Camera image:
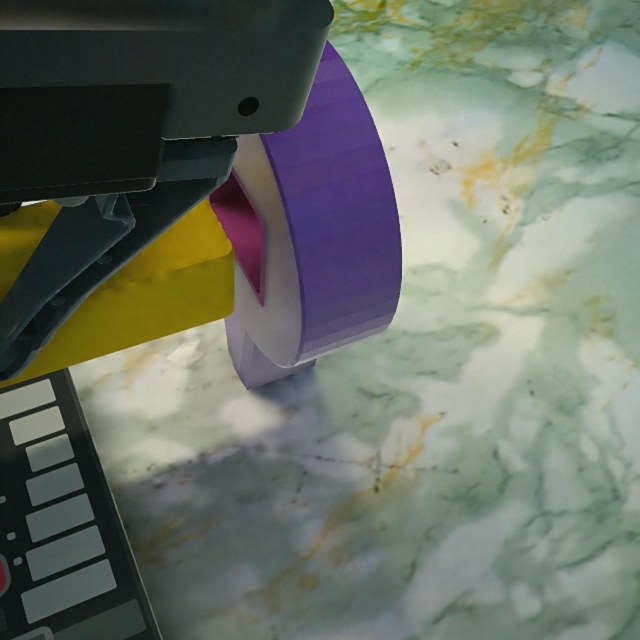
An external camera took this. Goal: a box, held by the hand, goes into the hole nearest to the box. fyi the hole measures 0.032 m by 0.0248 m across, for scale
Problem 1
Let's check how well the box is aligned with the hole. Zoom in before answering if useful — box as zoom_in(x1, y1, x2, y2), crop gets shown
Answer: zoom_in(30, 40, 400, 410)
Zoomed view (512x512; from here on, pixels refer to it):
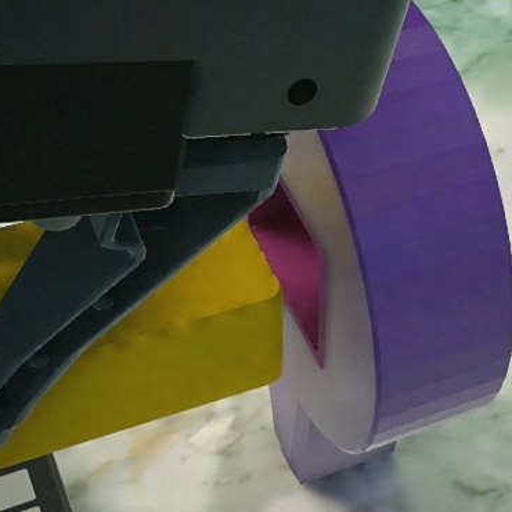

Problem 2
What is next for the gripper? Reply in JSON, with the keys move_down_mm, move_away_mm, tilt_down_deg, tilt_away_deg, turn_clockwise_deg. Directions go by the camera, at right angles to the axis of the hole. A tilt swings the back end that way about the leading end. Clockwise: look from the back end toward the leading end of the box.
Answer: {"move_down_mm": -4.8, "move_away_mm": 0.0, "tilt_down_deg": 1, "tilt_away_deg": 1, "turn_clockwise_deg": 1}
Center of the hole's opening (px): (280, 238)
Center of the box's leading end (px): (254, 276)
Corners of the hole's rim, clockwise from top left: (243, 119), (320, 253), (317, 355), (248, 226)
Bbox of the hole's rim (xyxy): [243, 119, 320, 355]
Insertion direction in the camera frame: [0.90, -0.31, 0.31]
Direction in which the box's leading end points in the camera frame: [0.90, -0.29, 0.32]
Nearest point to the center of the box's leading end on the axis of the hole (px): (246, 248)
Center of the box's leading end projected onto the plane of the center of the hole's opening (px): (289, 266)
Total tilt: 1°
